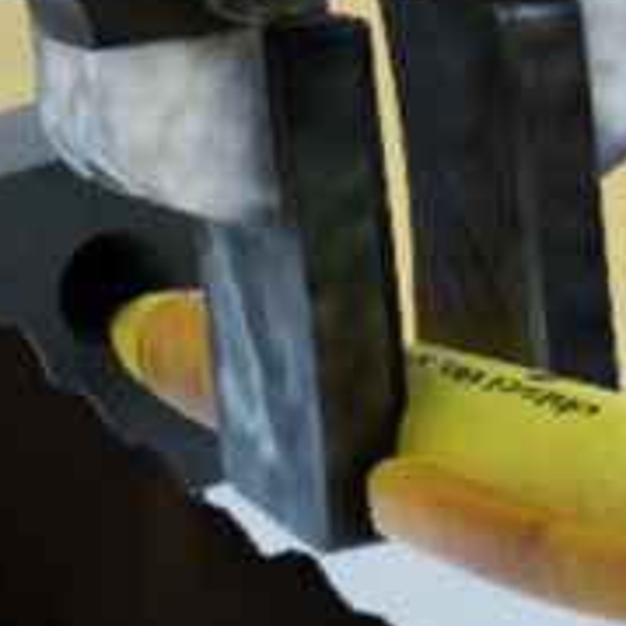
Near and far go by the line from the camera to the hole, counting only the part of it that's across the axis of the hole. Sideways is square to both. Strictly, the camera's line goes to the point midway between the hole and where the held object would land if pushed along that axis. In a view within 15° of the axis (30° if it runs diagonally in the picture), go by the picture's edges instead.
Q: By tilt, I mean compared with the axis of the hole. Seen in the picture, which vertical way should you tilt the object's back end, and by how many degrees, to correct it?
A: Down, 2°

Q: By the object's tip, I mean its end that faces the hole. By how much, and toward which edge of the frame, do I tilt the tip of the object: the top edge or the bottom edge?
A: 2° toward the top edge

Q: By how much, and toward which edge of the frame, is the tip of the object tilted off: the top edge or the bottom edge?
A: 2° toward the bottom edge

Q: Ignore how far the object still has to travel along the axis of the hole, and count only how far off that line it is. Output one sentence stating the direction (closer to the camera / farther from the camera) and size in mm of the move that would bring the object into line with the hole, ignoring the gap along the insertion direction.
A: Move it 3 mm closer to the camera.

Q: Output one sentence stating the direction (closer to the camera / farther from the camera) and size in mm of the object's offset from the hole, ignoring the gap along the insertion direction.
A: The object is 3 mm farther from the camera.

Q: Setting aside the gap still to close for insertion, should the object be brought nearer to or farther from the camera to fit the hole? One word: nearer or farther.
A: nearer

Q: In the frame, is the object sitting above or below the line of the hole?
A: Below

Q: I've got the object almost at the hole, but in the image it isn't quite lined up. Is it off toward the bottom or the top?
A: bottom
